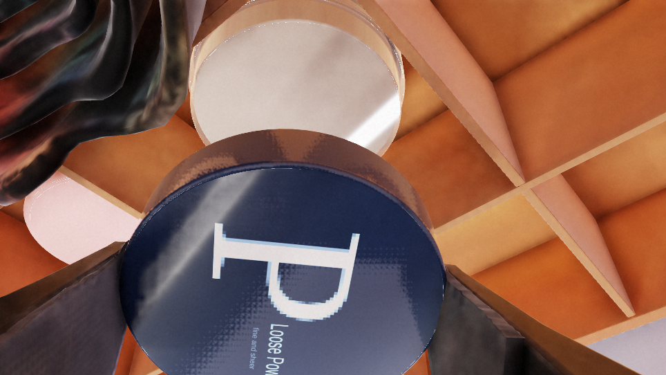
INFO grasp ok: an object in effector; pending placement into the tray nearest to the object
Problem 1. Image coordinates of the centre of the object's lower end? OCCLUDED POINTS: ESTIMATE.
[289, 263]
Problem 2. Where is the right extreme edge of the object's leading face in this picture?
[433, 268]
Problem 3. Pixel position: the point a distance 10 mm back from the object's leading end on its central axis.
[287, 293]
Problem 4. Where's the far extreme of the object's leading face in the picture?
[284, 367]
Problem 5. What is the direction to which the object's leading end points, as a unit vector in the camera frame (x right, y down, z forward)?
[-0.05, -0.52, 0.85]
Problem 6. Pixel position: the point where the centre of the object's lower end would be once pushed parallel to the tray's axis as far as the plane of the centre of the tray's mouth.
[293, 175]
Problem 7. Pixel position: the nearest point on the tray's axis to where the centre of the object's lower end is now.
[292, 264]
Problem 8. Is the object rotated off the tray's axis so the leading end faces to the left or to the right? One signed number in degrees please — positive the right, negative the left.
1
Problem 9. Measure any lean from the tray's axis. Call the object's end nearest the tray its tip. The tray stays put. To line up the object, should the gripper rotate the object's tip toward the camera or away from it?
Rotate the tip 15° toward the camera.
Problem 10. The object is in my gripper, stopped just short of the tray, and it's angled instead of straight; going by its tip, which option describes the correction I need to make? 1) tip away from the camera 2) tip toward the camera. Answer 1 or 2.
2
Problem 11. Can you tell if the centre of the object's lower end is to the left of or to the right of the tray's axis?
Left
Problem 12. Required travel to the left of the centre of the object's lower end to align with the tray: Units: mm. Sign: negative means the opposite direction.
-1
